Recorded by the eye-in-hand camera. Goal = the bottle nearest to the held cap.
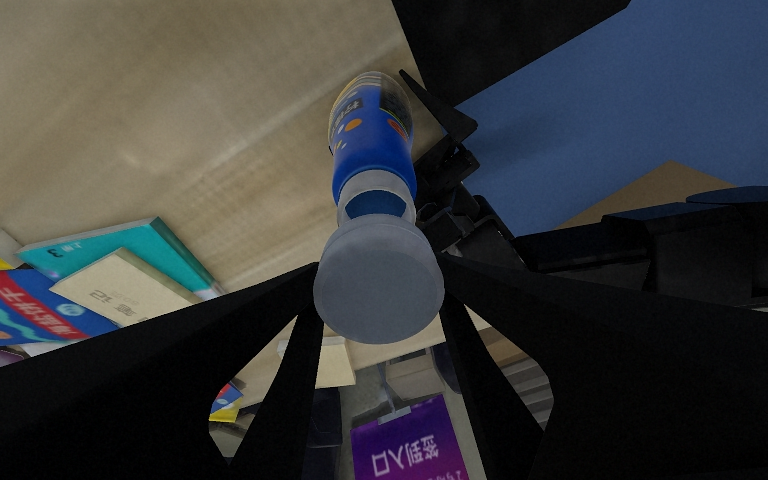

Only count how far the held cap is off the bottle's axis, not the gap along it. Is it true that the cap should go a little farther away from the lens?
No

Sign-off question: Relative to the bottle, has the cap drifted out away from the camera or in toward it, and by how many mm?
Out away from the camera, 3.2 mm

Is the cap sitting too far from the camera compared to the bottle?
Yes

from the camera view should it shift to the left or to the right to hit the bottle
to the right

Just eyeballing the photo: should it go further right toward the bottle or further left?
It should go further right.

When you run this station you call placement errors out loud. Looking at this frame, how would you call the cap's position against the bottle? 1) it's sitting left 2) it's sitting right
1

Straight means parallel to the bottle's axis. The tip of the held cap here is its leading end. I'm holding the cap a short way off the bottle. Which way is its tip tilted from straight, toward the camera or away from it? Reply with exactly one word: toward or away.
away
